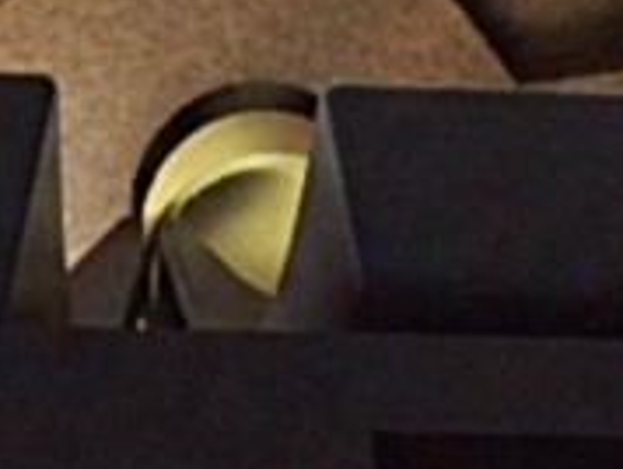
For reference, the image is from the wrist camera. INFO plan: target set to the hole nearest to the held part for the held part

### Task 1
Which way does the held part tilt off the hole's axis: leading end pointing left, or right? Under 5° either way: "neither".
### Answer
neither

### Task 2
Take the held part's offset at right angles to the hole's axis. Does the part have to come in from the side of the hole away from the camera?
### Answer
Yes

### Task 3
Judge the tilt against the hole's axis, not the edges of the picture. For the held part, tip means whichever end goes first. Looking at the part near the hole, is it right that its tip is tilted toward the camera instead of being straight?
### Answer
No

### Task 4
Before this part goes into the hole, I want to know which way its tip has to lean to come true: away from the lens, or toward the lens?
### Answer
Toward the lens
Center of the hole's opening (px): (258, 206)
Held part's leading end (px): (262, 228)
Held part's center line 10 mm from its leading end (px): (267, 271)
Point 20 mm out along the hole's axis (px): (269, 302)
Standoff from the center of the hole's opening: 0.0013 m
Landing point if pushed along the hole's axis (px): (261, 222)
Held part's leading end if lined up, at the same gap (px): (258, 212)
